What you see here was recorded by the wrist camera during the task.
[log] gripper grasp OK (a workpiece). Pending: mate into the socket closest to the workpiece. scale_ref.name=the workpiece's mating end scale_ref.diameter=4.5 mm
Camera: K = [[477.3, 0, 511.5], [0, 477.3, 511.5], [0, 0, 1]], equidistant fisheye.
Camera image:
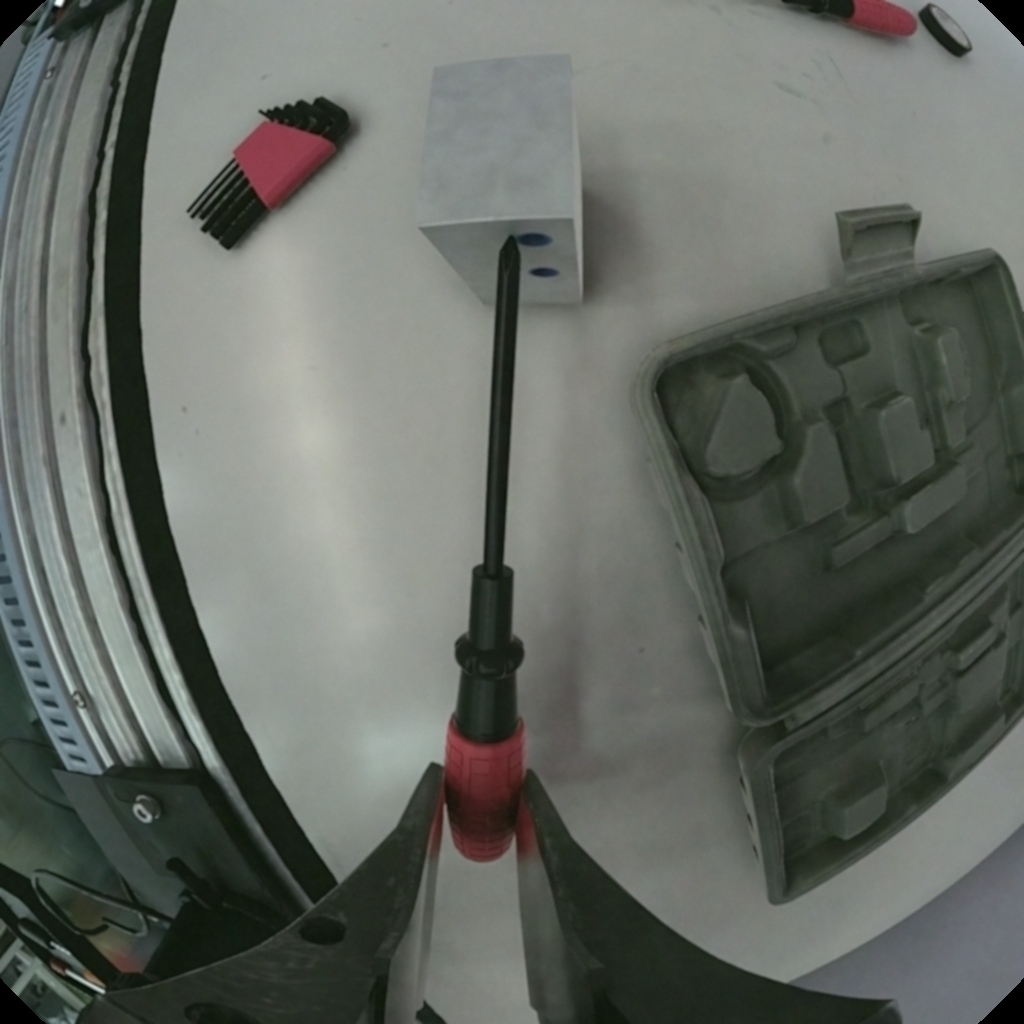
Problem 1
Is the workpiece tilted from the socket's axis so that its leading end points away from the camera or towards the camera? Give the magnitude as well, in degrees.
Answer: Towards, 8°
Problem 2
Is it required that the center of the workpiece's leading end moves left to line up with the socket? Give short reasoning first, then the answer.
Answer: Leading end at (511, 235), socket at (533, 239)
Gap along the axis ≈ 0.2 mm
Pushed straight in, it lands at (511, 234)
Its miss has a component of 22.7 px left
Scale that way ≈ 5.28 px/mm
Offset = 22.7 / 5.28 = 4.3 mm
So: No
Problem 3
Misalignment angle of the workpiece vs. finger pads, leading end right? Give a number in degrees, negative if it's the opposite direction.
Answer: 0
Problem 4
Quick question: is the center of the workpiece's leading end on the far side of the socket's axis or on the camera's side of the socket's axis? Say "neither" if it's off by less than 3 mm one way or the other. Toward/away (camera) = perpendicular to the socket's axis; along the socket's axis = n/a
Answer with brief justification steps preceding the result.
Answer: Leading end at (511, 235), socket at (533, 239)
Gap along the axis ≈ 0.2 mm
Pushed straight in, it lands at (511, 234)
Its miss has a component of 4.9 px towards the camera
Scale that way ≈ 2.06 px/mm
Offset = 4.9 / 2.06 = 2.4 mm
So: neither
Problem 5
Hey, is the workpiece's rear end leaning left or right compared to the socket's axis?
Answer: Left
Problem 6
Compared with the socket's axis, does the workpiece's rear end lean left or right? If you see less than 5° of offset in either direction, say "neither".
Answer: neither
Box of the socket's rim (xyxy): [518, 233, 549, 245]
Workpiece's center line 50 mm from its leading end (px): (496, 492)
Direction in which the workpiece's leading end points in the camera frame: [0.06, -0.96, -0.29]
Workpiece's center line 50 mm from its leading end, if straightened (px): (504, 499)
